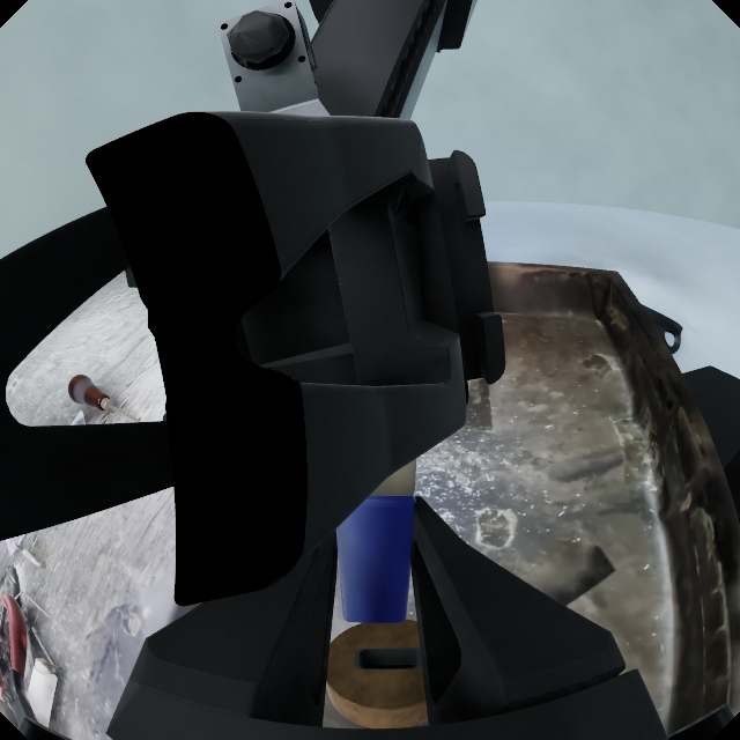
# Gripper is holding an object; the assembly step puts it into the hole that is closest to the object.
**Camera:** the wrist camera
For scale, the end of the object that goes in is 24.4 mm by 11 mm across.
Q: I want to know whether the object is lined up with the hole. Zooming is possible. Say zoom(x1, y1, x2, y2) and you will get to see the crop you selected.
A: zoom(200, 410, 530, 740)
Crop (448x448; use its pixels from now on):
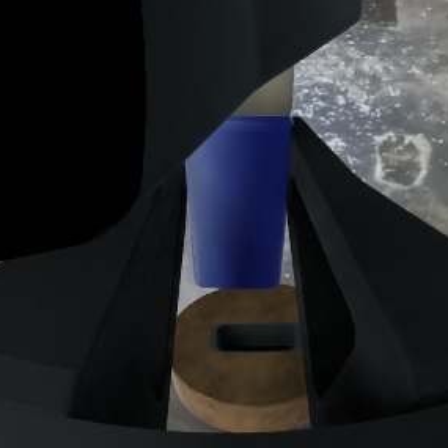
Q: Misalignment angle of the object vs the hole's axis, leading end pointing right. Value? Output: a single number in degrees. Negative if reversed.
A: -4
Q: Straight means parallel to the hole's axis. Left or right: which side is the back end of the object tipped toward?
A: Right
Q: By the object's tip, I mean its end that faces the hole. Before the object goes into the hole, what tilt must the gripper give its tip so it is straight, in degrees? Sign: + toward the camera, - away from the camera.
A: +9°
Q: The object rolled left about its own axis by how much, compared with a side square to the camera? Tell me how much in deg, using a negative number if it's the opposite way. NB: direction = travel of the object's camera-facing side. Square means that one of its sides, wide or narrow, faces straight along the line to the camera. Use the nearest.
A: 0
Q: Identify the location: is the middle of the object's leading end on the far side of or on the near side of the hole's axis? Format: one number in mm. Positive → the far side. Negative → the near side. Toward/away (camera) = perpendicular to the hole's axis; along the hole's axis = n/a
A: 1.0
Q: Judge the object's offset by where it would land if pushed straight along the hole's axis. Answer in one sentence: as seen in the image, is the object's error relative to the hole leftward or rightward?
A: Its error is leftward.
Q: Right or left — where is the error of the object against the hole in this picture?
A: Left
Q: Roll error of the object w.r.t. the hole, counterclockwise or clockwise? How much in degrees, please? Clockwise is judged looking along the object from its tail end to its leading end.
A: counterclockwise, 3°
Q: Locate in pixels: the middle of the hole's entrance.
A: (255, 337)
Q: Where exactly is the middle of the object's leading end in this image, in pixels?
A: (237, 278)
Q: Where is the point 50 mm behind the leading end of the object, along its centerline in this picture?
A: (240, 145)
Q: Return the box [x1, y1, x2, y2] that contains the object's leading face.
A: [195, 265, 278, 292]
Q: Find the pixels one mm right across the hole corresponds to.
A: 3.2
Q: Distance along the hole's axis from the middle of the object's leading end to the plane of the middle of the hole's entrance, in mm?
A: 27.8 mm
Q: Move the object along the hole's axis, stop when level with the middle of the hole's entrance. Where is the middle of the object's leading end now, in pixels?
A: (243, 336)
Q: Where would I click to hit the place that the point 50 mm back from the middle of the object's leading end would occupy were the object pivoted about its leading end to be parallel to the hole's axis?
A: (223, 129)
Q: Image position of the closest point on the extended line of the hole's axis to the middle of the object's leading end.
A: (251, 279)
